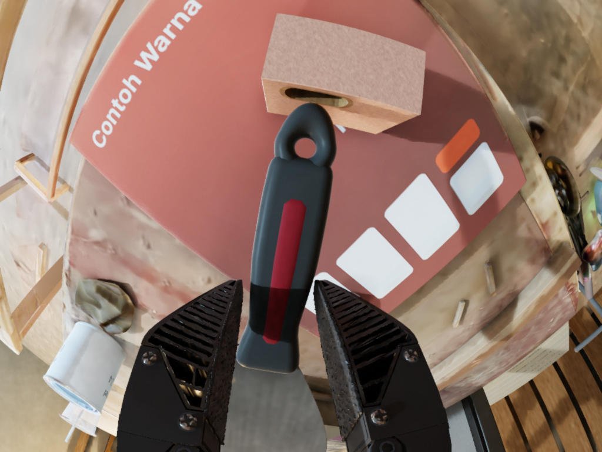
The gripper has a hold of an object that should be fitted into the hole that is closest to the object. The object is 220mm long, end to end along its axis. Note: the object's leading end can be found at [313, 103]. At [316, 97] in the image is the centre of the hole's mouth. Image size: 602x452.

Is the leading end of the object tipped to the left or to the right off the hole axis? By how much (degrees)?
0°
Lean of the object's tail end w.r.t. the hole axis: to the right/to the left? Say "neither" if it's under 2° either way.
neither
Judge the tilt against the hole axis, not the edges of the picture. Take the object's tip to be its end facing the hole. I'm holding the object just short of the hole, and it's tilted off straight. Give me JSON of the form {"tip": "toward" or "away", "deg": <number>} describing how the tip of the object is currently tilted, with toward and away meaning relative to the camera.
{"tip": "away", "deg": 2}
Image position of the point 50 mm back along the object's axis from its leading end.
[293, 215]
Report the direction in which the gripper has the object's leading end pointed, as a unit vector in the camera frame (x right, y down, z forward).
[0.18, -0.98, -0.11]
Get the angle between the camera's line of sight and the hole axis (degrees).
72°
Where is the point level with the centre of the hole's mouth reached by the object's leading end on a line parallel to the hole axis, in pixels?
[314, 98]
